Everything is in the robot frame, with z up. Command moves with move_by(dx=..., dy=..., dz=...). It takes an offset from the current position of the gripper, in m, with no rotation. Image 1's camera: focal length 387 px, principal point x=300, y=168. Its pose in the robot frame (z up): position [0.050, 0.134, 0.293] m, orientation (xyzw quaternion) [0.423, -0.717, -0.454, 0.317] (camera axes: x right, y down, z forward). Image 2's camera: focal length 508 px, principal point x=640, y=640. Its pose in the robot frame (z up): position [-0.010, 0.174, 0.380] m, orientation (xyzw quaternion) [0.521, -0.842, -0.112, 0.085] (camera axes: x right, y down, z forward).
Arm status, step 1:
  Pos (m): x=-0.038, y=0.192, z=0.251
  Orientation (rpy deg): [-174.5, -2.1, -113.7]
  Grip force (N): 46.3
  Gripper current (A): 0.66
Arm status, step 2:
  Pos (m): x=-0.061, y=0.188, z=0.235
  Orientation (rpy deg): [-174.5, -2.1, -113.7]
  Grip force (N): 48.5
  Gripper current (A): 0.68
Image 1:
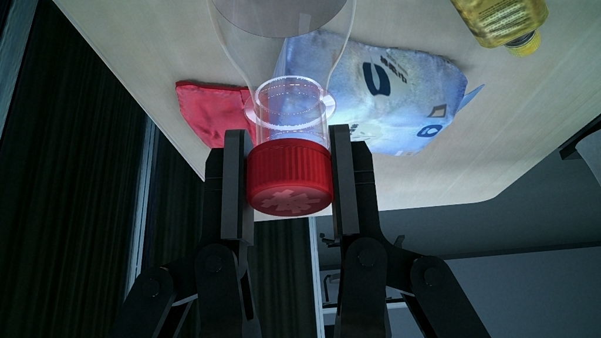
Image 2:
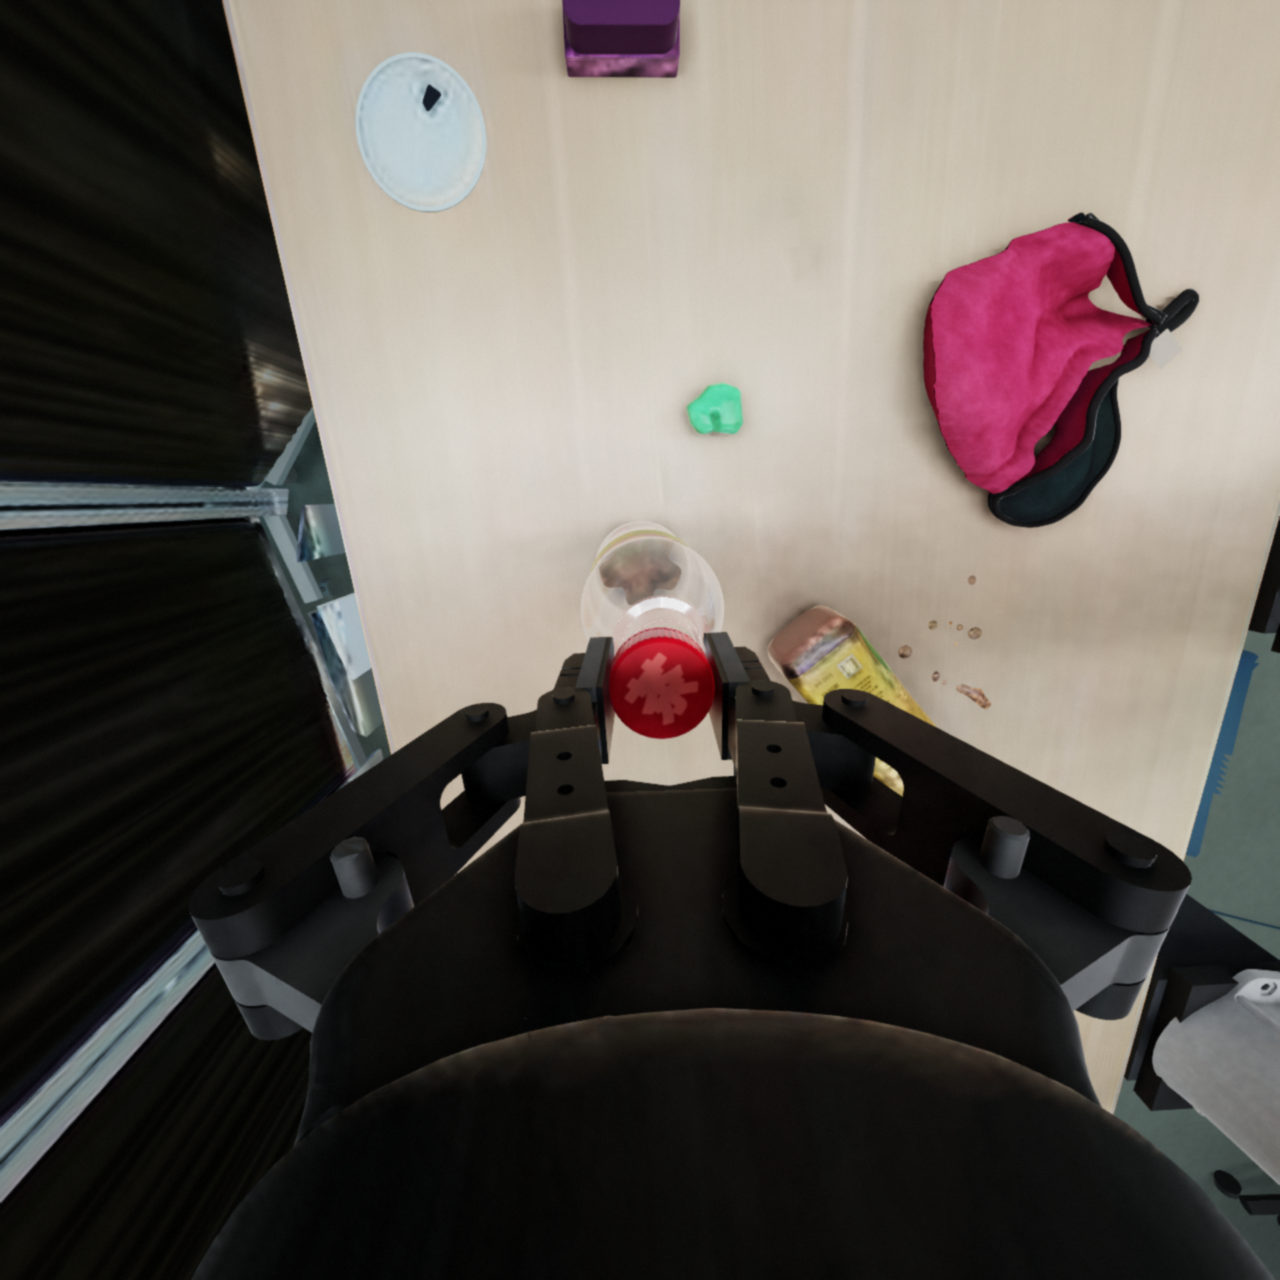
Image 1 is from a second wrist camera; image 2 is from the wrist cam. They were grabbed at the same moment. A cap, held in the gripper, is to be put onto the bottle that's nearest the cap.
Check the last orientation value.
[-174.5, -2.1, -113.7]

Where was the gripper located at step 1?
x=-0.038, y=0.192, z=0.251

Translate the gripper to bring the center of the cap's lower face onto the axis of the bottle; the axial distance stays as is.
move_by(dx=0.003, dy=-0.003, dz=0.000)
